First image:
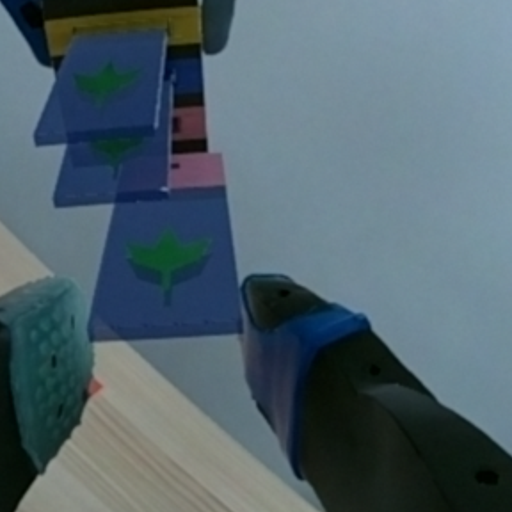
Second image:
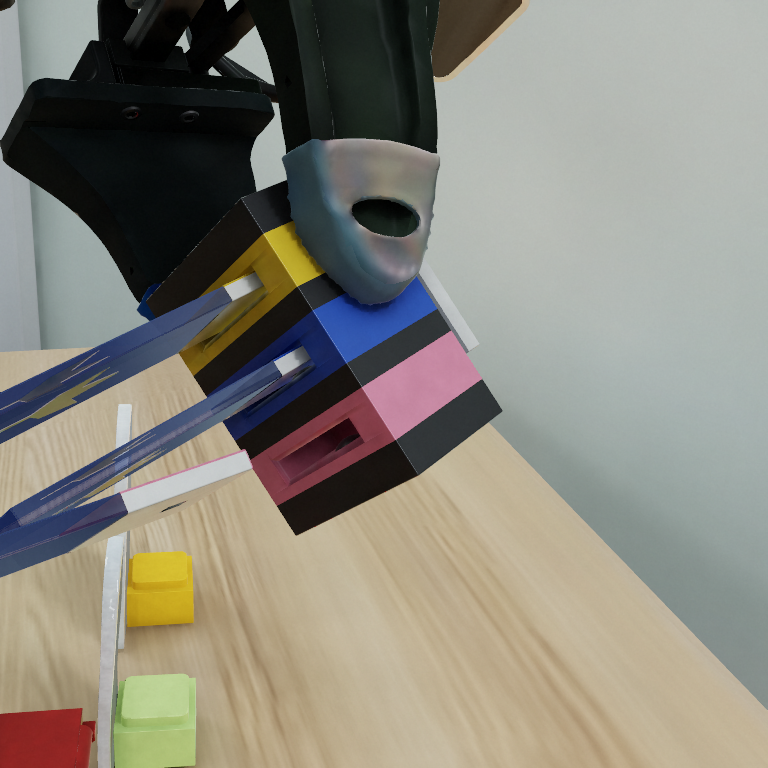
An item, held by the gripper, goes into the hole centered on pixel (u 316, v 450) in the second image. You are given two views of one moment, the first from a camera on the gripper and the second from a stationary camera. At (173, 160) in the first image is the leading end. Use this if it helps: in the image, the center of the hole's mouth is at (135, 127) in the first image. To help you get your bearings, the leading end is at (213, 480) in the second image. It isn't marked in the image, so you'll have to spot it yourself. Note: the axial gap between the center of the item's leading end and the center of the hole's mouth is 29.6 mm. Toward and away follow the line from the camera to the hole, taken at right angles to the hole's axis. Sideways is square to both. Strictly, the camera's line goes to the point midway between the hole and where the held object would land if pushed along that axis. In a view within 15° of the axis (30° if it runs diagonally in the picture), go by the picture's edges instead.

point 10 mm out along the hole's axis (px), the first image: (133, 143)
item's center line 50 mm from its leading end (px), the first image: (168, 253)
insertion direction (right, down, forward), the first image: [-0.06, -0.65, 0.76]
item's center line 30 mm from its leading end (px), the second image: (41, 542)
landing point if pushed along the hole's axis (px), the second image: (334, 403)
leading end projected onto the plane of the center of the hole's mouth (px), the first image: (175, 108)

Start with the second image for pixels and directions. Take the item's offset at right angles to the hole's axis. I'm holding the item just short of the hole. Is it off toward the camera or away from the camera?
It's off toward the camera.

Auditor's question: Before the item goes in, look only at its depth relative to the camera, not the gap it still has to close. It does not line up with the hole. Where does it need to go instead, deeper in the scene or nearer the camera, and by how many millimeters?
Deeper in the scene, 12.8 mm

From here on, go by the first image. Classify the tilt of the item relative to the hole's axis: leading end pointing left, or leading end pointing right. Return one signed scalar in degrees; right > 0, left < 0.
1.0
